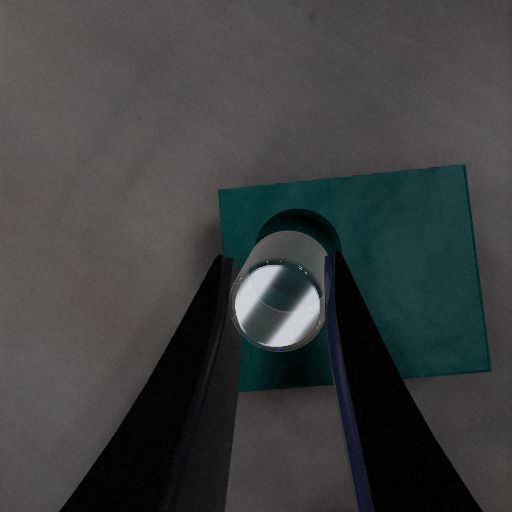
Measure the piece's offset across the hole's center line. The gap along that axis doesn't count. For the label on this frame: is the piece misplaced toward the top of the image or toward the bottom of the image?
Bottom
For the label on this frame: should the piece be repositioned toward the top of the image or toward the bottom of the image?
Top
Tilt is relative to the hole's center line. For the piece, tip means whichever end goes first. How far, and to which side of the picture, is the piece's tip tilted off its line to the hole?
5.3° to the right
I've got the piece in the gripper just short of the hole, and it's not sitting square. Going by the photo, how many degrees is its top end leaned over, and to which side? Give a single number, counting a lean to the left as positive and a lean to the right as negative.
5.3°
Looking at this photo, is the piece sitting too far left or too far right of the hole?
It's sitting too far left.
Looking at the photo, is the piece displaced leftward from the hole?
Yes
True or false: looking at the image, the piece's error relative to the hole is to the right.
False
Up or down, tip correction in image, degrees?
Down 18.1°
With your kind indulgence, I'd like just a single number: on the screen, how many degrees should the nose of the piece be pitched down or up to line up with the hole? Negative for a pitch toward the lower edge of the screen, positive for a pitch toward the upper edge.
-18.1°
